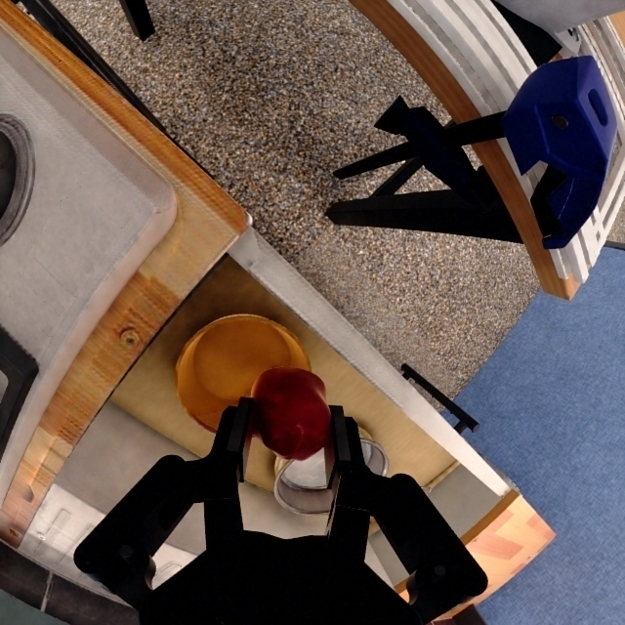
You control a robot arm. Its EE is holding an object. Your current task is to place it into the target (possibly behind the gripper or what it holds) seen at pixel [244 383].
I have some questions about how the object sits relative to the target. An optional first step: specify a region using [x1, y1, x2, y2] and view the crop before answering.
[110, 190, 490, 570]
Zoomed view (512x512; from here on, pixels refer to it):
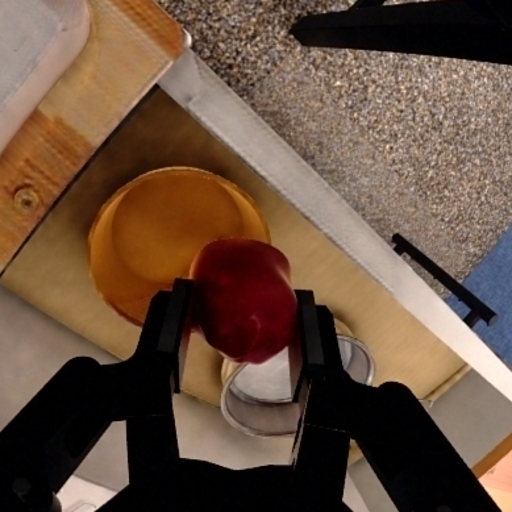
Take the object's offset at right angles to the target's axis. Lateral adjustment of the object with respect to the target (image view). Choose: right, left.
Left
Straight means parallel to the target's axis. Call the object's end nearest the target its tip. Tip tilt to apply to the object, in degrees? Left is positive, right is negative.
+5.4°
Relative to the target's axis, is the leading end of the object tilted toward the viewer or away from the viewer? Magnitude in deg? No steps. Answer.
toward, 2.4°
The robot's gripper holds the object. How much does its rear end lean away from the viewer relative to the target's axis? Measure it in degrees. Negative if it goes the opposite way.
2.4
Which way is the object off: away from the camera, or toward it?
away
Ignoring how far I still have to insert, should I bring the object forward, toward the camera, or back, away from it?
I should bring it forward.
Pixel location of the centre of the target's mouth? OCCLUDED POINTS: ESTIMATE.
[180, 260]
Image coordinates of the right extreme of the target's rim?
[266, 239]
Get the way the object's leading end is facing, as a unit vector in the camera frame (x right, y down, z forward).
[-0.17, -0.33, 0.93]
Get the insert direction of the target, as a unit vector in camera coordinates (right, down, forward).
[-0.26, -0.27, 0.93]
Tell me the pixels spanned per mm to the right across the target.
2.3
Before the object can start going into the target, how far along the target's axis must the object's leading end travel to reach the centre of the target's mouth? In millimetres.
18.2 mm
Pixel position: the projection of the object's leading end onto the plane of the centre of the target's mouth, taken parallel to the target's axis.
[231, 258]
